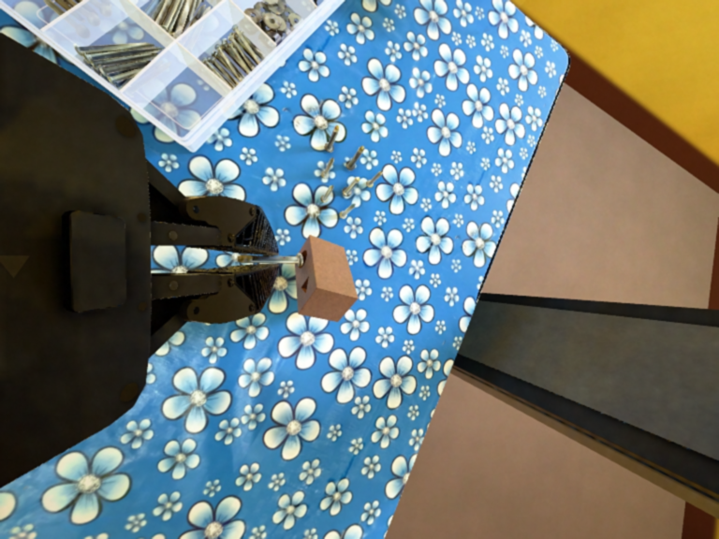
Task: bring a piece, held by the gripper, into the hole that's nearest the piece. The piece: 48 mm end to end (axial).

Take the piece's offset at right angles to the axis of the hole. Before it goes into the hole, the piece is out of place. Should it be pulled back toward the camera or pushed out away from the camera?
Pushed out
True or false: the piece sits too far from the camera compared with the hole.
False
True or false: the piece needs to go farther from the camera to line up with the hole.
True
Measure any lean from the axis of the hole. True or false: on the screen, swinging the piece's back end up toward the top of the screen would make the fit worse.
False
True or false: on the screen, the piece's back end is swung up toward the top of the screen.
False
